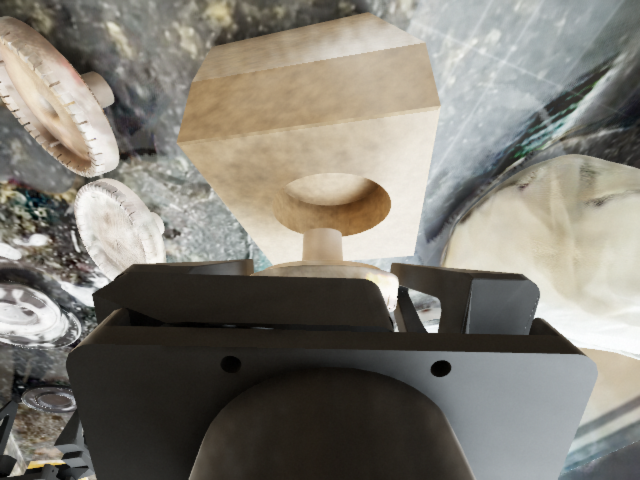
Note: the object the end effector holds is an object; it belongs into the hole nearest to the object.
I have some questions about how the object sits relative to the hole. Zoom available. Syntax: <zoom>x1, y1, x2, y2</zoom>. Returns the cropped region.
<zoom>200, 100, 460, 360</zoom>
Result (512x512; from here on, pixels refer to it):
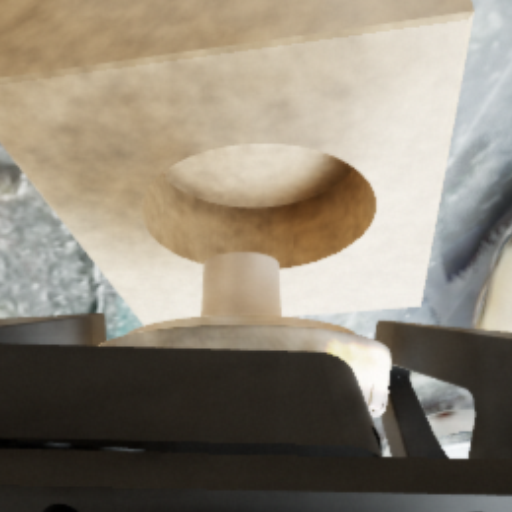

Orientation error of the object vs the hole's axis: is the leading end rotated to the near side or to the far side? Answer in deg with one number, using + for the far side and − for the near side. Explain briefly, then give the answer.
Leading end at (241, 263)
20 mm back along its center line: (241, 341)
If it were straight, that would be at (241, 337)
The difference has a component of 4.9 px to the far side
At about 1.52 px/mm, that's 4.9 / 1.52 = 3.2 mm
Its rear end leans asin(3.2 / 20) = 9° that way, so its leading end points to the near side
Final answer: -9

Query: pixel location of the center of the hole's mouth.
(258, 217)

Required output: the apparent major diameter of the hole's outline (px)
236 px

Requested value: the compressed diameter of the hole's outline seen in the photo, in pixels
127 px

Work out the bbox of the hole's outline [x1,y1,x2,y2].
[141, 144, 376, 270]

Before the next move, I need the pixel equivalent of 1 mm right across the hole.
3.8

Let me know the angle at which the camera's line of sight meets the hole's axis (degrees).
58°

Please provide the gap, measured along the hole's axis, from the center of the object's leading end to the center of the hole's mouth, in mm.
13.4 mm

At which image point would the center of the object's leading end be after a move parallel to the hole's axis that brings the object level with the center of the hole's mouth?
(240, 218)
